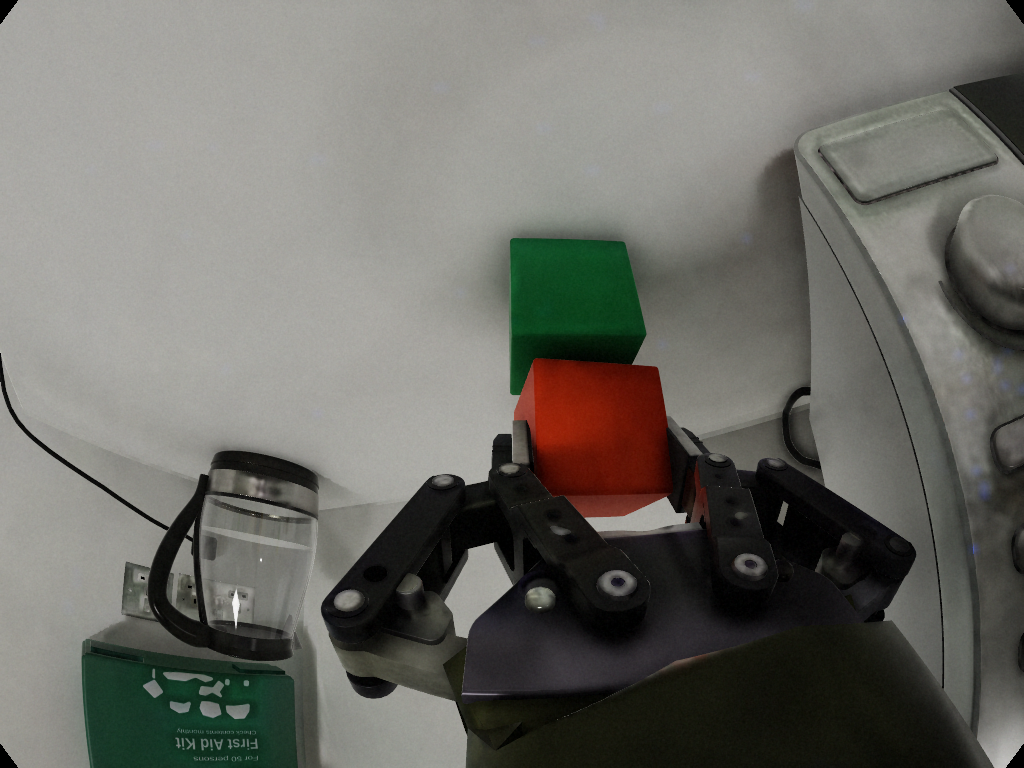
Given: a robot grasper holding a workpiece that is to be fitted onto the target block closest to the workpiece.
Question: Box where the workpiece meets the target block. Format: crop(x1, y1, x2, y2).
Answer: crop(470, 290, 720, 540)
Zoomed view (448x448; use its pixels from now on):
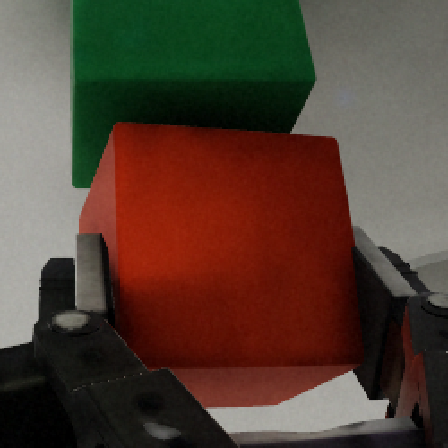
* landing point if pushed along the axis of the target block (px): (196,161)
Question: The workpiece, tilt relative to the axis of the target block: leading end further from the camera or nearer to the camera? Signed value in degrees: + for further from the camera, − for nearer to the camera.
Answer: -1
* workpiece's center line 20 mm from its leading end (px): (205,259)
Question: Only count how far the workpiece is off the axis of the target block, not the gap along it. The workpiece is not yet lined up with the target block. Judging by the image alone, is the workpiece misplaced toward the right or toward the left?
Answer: Toward the right
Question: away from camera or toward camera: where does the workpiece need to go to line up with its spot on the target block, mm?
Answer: toward camera, 10 mm
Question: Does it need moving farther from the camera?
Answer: No.
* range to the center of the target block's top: 17.3 cm
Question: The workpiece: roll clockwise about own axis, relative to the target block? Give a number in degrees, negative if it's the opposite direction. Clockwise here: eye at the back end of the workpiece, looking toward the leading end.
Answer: +7
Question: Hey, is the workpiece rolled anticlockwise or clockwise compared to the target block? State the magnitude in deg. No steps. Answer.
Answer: 7 degrees clockwise
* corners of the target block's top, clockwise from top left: (74,78), (320,80), (264,189), (70,190)
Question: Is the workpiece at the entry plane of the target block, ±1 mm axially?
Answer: no
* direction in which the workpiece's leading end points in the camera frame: [-0.01, -0.89, 0.45]
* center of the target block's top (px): (183,141)
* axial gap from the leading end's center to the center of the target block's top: 5 mm
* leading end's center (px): (198,178)
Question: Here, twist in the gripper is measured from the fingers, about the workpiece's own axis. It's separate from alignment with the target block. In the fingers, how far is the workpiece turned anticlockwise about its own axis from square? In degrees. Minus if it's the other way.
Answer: -9
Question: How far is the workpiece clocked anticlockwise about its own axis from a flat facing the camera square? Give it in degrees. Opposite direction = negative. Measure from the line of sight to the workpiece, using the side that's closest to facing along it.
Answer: -19
